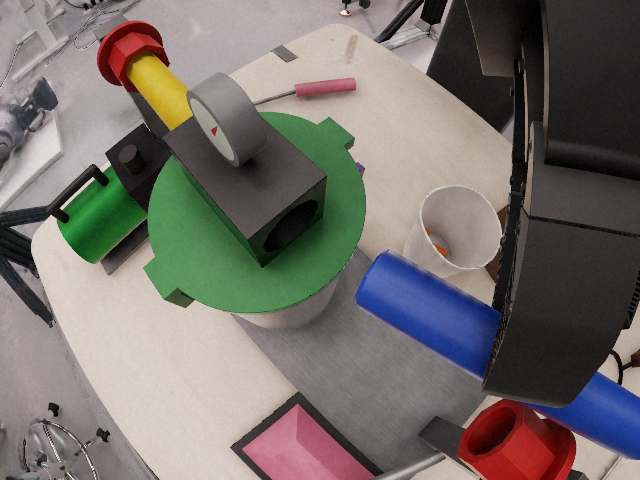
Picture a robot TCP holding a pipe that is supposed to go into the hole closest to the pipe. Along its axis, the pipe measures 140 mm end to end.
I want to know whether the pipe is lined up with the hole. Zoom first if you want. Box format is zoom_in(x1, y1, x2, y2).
zoom_in(160, 60, 550, 450)
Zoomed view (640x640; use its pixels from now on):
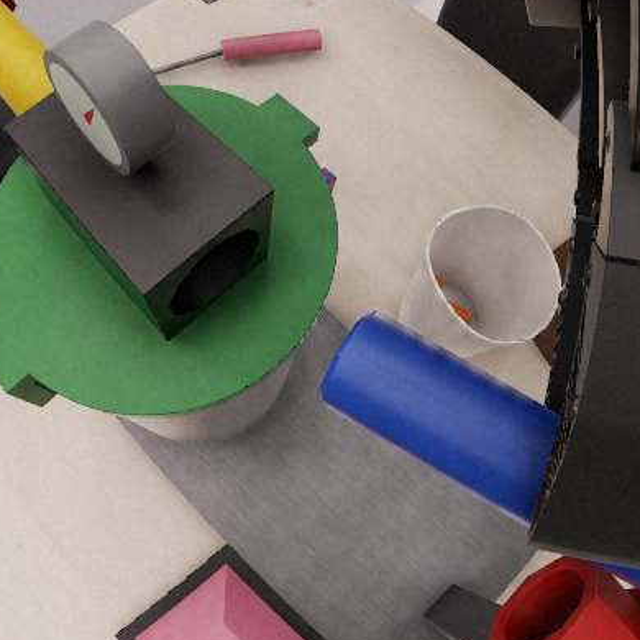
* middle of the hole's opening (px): (215, 273)
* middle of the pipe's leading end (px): (345, 355)
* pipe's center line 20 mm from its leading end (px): (424, 401)
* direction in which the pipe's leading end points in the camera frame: [-0.81, -0.47, 0.36]
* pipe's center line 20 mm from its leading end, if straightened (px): (408, 419)
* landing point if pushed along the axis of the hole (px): (231, 240)
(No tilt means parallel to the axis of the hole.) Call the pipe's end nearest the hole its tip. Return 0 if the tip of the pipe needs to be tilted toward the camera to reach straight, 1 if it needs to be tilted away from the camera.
0
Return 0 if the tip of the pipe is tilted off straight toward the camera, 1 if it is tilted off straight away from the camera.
1
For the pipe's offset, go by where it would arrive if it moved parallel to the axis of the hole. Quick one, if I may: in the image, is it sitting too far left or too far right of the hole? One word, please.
right
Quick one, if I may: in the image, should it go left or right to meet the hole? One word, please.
left
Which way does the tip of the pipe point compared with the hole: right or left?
Left
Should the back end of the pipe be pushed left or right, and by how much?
Left, 14.1°
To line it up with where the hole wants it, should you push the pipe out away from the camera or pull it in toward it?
Push out
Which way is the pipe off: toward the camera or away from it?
Toward the camera, 8.9 mm.
